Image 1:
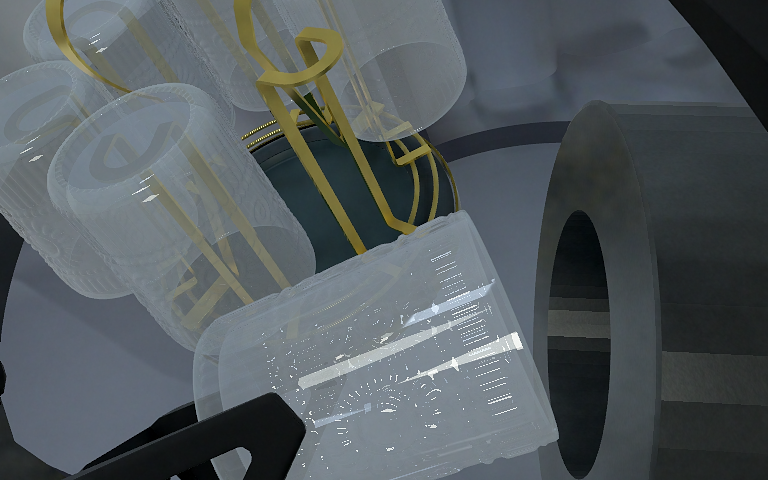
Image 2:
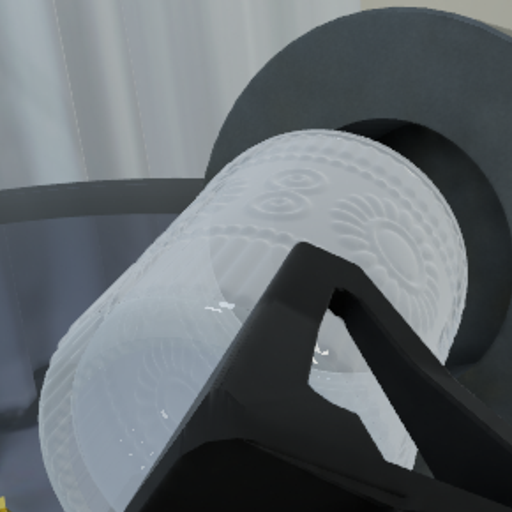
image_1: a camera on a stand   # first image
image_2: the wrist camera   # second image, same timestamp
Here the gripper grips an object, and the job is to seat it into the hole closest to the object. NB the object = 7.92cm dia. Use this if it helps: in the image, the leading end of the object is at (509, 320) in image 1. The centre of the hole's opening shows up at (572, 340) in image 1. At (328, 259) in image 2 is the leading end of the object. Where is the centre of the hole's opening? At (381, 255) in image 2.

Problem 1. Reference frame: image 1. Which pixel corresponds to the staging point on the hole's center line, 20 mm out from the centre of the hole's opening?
(508, 337)
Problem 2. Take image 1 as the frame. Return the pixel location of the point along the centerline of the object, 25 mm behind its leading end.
(437, 347)
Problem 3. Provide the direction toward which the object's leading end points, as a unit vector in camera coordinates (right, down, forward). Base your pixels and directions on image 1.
[0.92, -0.37, -0.08]
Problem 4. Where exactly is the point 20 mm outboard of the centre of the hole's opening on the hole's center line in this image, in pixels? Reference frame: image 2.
(346, 263)
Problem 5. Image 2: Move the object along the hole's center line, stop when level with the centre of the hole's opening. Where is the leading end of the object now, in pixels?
(363, 251)
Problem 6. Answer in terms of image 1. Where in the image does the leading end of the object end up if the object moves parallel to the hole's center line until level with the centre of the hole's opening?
(570, 322)
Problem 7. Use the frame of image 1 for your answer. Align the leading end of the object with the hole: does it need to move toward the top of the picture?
no
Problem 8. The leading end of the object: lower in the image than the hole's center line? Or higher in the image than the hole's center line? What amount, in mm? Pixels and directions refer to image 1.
5.5 mm higher
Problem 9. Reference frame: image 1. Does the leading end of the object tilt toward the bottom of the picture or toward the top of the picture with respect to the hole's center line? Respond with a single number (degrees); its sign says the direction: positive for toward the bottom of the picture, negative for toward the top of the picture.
-23.5
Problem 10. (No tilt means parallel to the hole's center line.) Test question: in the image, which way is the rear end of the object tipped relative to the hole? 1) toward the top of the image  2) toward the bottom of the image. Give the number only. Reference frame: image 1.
2
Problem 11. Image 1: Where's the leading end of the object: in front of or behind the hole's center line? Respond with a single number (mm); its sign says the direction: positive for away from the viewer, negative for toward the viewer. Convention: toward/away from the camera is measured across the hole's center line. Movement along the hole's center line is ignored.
2.9
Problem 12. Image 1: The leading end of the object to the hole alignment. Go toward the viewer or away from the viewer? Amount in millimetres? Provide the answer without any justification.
2.9 mm toward
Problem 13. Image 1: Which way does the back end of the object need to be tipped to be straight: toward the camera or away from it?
The back end needs to be tipped toward the camera.
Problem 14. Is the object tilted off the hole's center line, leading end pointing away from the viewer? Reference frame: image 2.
yes
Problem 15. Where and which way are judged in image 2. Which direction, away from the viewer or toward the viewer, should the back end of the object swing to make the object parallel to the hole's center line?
away
